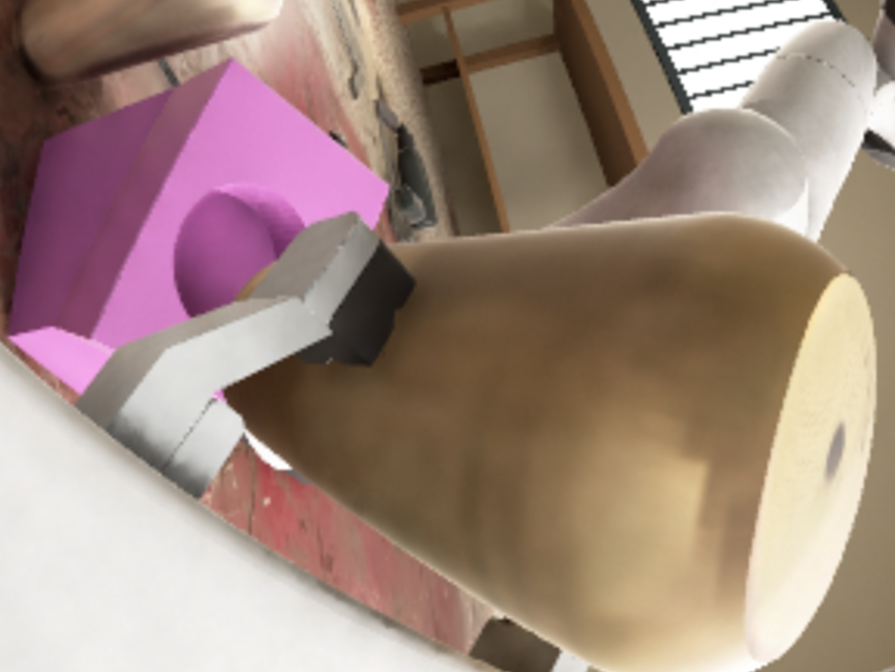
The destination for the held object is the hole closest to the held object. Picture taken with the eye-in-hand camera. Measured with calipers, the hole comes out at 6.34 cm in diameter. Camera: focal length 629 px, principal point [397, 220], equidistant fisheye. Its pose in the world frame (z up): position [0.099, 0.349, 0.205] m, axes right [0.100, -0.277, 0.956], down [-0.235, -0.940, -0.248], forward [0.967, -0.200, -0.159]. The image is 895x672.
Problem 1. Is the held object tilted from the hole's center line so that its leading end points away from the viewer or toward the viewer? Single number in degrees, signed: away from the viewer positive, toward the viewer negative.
+11
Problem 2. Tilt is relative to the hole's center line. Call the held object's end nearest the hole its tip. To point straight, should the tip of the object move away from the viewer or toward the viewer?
toward
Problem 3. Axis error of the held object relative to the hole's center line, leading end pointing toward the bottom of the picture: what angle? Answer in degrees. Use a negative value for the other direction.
-2
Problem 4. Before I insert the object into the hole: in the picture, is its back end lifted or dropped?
Dropped
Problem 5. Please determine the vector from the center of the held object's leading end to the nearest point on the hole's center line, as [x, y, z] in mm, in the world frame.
[24.2, 14.5, 17.8]
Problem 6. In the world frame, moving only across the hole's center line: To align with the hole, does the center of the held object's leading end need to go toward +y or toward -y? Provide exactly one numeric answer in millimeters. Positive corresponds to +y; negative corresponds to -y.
+15
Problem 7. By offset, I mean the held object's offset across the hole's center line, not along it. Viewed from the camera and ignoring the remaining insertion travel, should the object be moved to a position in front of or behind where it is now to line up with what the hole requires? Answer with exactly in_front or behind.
behind
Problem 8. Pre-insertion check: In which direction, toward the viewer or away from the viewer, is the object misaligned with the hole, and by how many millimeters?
Toward the viewer, 20 mm
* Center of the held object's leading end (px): [314, 355]
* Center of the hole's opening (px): [248, 265]
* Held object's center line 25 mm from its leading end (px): [362, 369]
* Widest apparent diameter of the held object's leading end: 202 px
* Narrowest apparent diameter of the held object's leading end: 182 px
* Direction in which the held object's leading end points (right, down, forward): [-0.57, 0.05, 0.82]
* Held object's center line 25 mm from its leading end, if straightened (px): [377, 364]
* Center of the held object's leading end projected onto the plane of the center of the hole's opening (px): [197, 334]
